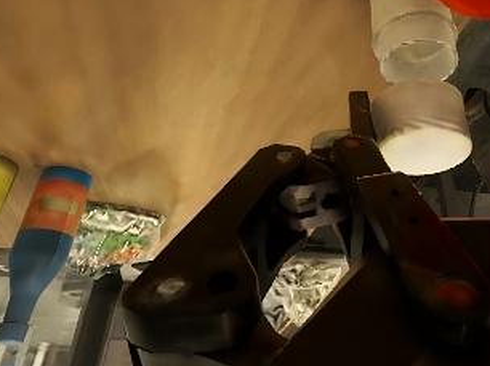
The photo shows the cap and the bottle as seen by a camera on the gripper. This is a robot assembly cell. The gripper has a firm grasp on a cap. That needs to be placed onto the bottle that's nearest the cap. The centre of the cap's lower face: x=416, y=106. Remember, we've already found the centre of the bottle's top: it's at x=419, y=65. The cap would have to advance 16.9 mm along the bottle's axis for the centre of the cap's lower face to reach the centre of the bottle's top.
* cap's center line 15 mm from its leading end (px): x=421, y=142
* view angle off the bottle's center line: 52°
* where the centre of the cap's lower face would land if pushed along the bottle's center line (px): x=410, y=70
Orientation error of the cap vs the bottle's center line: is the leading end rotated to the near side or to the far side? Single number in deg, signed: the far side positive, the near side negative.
0
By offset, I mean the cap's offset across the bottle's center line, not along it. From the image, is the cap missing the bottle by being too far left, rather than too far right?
Yes
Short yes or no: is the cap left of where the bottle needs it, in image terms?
Yes
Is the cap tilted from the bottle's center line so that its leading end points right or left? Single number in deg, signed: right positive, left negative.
0
